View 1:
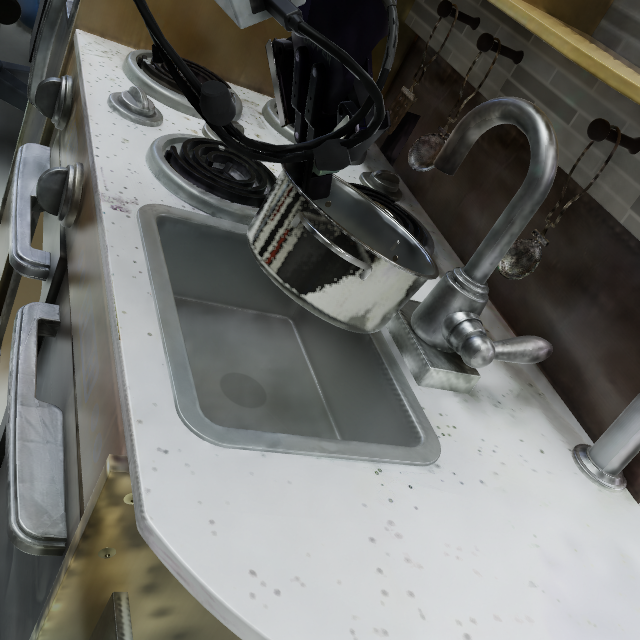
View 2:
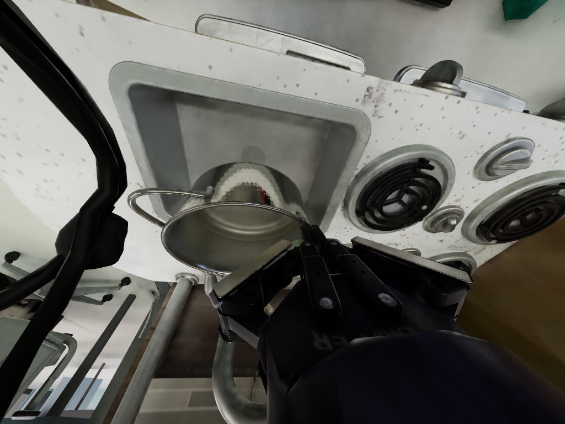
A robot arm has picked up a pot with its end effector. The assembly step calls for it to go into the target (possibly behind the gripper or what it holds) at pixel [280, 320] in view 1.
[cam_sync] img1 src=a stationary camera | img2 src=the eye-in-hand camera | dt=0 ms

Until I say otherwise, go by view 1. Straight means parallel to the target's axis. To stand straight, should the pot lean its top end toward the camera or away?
toward
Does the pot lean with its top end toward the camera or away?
away
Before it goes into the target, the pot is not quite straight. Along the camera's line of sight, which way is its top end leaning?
Away from the camera
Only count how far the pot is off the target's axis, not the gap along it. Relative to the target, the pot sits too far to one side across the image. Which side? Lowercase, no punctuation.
right
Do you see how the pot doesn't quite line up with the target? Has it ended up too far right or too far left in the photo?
It's ended up too far right.
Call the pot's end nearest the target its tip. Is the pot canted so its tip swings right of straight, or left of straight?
Left
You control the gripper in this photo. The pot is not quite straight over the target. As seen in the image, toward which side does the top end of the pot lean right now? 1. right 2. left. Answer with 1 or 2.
1
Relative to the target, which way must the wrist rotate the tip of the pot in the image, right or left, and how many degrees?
Right, 8.0 degrees
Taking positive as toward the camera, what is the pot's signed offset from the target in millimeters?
-11 mm
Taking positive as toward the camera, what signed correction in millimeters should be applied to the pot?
+11 mm
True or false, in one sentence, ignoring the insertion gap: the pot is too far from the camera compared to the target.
True, it is too far from the camera.
